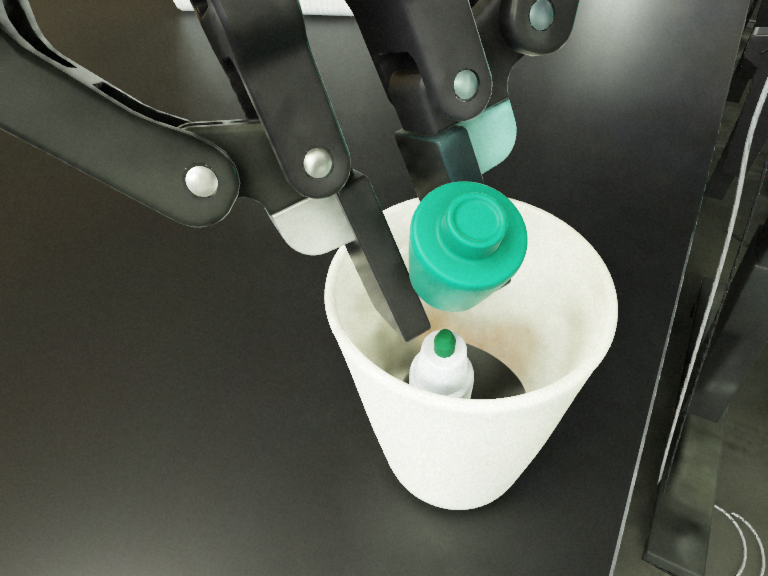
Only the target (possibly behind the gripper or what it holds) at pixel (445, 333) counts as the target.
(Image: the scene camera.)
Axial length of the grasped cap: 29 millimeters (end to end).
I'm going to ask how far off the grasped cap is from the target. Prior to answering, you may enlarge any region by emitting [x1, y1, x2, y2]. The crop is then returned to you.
[330, 90, 600, 360]
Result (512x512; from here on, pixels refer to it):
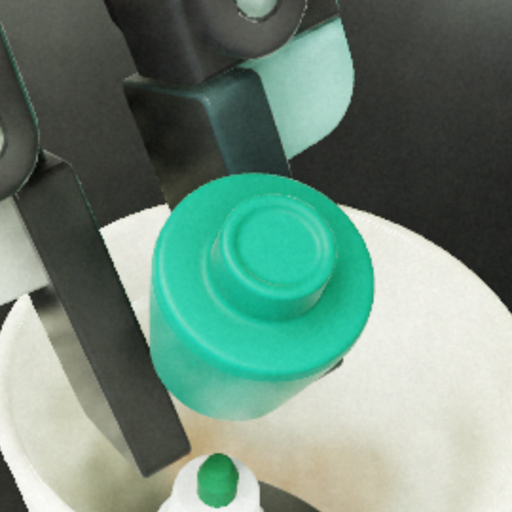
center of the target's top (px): (218, 462)
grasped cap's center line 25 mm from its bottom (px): (275, 267)
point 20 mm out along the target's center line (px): (220, 350)
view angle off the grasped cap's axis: 18.4 degrees
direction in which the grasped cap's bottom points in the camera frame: [-0.04, 0.24, 0.97]
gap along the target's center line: 20 mm
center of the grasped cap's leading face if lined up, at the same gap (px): (220, 352)
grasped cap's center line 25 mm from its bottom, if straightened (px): (230, 155)
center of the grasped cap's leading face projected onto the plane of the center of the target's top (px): (222, 459)

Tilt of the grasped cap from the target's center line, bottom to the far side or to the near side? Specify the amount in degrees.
far side, 27.3 degrees

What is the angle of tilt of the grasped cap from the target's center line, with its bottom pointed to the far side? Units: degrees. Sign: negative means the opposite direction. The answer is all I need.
27.3

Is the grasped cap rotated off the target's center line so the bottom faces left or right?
left

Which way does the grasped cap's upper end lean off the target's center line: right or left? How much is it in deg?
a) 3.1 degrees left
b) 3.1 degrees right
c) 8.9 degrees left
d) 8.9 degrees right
d
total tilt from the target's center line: 28.6 degrees
